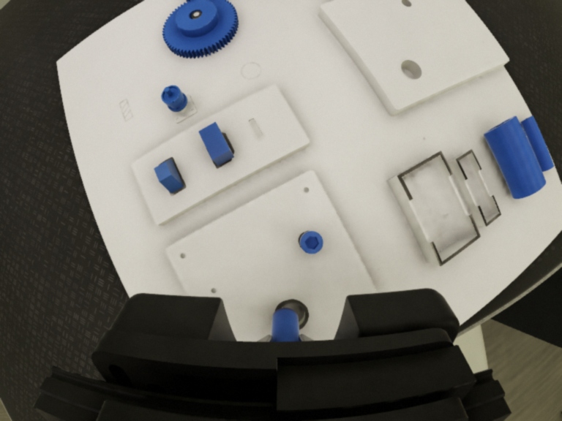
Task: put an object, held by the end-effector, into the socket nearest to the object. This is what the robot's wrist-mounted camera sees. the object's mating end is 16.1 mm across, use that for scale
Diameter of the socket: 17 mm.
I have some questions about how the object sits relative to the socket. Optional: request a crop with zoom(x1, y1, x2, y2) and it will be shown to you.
zoom(230, 260, 330, 360)
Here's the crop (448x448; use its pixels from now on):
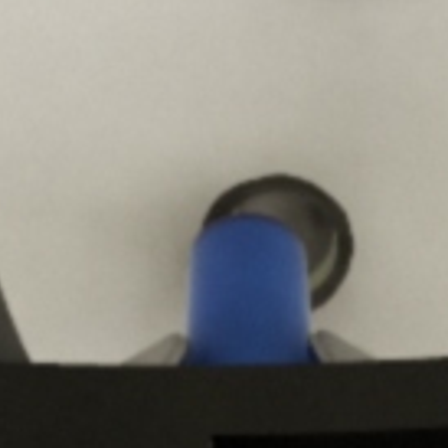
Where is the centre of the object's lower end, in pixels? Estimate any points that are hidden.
(247, 257)
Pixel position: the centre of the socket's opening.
(277, 248)
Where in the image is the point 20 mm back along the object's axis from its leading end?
(248, 349)
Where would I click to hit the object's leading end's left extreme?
(188, 259)
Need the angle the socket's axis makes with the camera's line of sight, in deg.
17°
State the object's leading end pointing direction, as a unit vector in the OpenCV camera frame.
[0.01, -0.26, 0.97]
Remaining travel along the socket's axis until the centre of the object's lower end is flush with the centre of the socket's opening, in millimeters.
5.7 mm
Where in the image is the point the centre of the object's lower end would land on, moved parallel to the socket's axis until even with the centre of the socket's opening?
(247, 245)
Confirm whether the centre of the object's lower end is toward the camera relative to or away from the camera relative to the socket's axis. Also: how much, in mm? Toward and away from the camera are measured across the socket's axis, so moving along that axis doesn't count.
Toward, 0.6 mm
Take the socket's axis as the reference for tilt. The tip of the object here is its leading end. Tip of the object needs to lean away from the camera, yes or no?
Yes
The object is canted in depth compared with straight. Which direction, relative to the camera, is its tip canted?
Toward the camera
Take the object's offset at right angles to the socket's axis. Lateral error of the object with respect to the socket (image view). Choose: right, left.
Left
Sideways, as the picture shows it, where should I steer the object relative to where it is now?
Further right
